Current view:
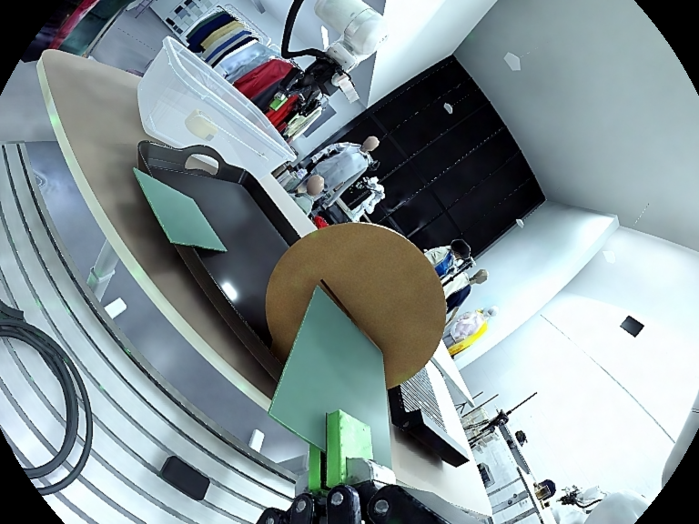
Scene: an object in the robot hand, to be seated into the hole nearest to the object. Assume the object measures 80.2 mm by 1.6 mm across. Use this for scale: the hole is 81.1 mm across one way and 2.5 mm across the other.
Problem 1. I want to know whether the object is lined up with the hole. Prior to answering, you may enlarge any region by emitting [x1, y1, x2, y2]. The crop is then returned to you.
[220, 210, 450, 440]
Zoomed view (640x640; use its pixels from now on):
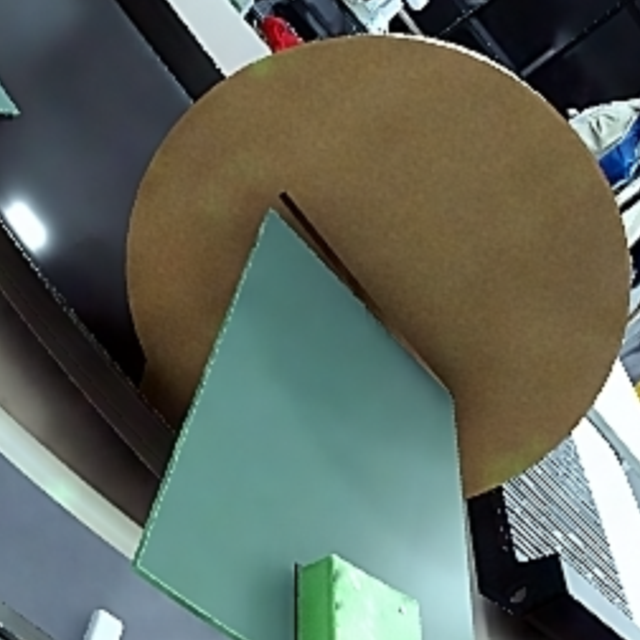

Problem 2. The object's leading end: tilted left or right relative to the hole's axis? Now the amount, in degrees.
7° left

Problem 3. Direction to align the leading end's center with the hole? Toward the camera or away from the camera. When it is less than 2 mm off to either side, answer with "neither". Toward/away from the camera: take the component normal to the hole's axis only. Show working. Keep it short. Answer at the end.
Leading end at (365, 310), hole at (369, 301)
Gap along the axis ≈ 8.0 mm
Pushed straight in, it lands at (368, 300)
Its miss has a component of 0.7 px toward the camera
Scale that way ≈ 3.15 px/mm
Offset = 0.7 / 3.15 = 0.2 mm
So: neither

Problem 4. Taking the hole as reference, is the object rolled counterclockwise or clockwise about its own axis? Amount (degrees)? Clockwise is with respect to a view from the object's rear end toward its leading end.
1° counterclockwise

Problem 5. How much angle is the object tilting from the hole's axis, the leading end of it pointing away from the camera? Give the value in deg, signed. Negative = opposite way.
-8

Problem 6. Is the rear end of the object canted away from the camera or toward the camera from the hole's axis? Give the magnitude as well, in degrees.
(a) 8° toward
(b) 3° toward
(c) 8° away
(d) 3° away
c
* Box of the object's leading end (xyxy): [267, 207, 452, 398]
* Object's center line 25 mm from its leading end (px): (361, 361)
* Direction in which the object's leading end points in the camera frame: [0.04, -0.32, 0.95]
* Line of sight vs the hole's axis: 22°
